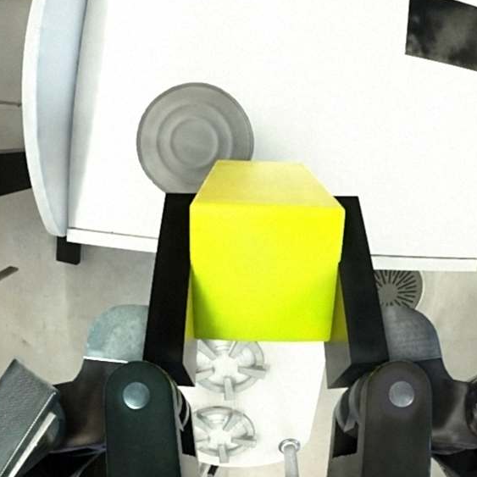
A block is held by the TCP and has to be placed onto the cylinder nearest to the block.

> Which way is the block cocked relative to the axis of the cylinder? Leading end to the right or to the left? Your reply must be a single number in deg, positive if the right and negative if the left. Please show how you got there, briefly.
Leading end at [258, 204]
50 mm back along its center line: [263, 260]
If it were straight, that would be at [265, 242]
The difference has a component of 1.7 px to the left
At about 4.66 px/mm, that's 1.7 / 4.66 = 0.4 mm
Its back end leans asin(0.4 / 50) = 0° that way
Final answer: 0

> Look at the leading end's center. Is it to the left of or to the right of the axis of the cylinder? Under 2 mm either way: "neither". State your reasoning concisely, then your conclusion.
Leading end at [258, 204], cylinder at [192, 144]
Gap along the axis ≈ 11.4 mm
Pushed straight on, it lands at [257, 199]
Its miss has a component of 65.4 px to the right
Scale that way ≈ 2.78 px/mm
Offset = 65.4 / 2.78 = 23.5 mm
Final answer: Right

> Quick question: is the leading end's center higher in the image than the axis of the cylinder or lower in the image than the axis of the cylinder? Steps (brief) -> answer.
Leading end at [258, 204], cylinder at [192, 144]
Gap along the axis ≈ 11.4 mm
Pushed straight on, it lands at [257, 199]
Its miss has a component of 55.4 px toward the bottom of the picture
Scale that way ≈ 2.77 px/mm
Offset = 55.4 / 2.77 = 20.0 mm
Final answer: Lower

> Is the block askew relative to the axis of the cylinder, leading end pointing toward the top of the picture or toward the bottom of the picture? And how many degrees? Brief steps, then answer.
Leading end at [258, 204]
50 mm back along its center line: [263, 260]
If it were straight, that would be at [265, 242]
The difference has a component of 17.5 px toward the bottom of the picture
At about 4.46 px/mm, that's 17.5 / 4.46 = 3.9 mm
Its back end leans asin(3.9 / 50) = 4° that way, so its leading end points toward the top of the picture
Final answer: Up, 4 deg

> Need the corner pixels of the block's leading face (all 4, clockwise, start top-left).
[216, 159], [304, 162], [299, 246], [215, 244]

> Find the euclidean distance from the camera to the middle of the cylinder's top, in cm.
14.7 cm

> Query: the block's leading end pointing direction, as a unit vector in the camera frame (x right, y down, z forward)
[0.00, -0.18, 0.98]

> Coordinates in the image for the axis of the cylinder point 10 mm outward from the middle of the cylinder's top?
[188, 144]
